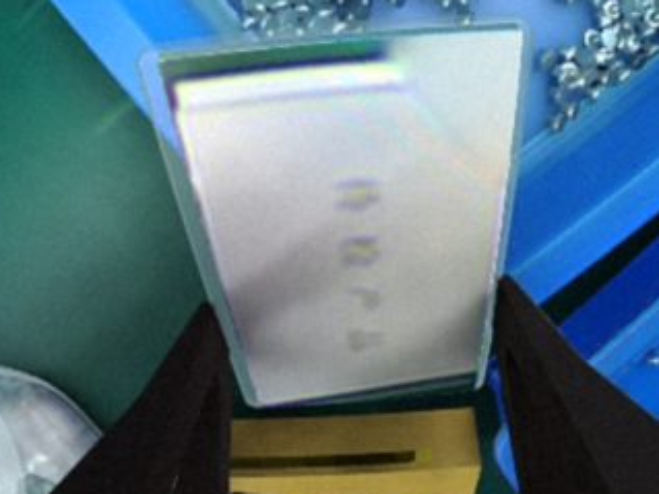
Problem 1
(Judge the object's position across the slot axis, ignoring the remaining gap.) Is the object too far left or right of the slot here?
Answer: right
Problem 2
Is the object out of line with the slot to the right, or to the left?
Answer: right
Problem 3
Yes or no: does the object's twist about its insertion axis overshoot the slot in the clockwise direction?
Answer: No
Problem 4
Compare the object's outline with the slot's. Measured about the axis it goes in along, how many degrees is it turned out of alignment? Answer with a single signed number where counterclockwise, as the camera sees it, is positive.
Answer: +2 degrees
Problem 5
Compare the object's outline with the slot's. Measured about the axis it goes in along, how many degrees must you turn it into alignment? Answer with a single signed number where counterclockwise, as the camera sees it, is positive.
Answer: -2 degrees
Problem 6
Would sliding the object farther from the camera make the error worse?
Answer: Yes
